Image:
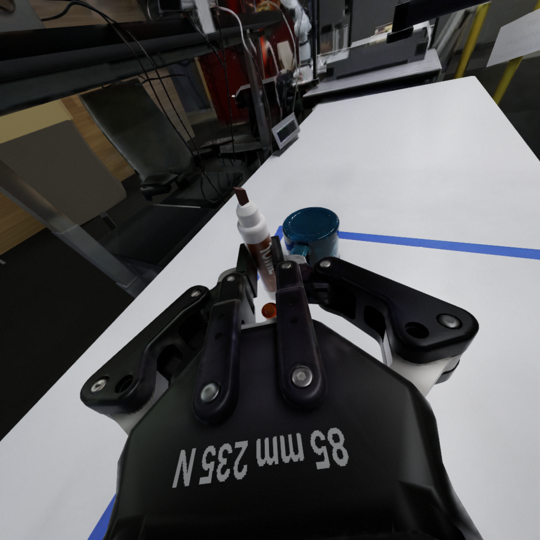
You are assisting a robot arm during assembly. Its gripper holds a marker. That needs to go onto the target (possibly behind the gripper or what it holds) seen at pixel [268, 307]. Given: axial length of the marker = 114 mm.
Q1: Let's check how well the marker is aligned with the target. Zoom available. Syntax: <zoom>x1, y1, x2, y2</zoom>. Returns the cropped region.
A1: <zoom>240, 240, 340, 340</zoom>
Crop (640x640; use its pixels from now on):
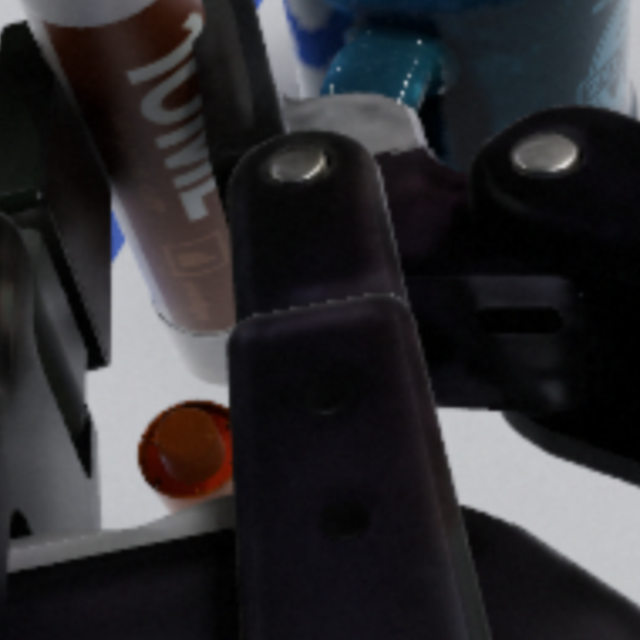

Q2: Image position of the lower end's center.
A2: (231, 332)

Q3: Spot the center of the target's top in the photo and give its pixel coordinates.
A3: (183, 430)

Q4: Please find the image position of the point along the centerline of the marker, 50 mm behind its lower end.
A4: (163, 141)

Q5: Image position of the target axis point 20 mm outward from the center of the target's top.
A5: (154, 364)

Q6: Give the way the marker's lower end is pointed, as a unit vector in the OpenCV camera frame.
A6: [0.19, 0.54, 0.82]

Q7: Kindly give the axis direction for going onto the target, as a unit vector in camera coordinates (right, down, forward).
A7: [0.22, 0.65, 0.73]

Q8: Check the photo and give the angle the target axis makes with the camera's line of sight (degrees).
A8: 33°

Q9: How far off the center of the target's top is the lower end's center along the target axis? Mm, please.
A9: 24.0 mm

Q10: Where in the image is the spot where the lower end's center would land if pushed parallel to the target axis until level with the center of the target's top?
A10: (260, 415)

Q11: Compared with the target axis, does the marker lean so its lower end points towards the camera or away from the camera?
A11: Away

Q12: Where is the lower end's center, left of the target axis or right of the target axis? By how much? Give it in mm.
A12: Right, 12.6 mm

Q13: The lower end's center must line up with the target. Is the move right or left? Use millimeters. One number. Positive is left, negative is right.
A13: 12.6
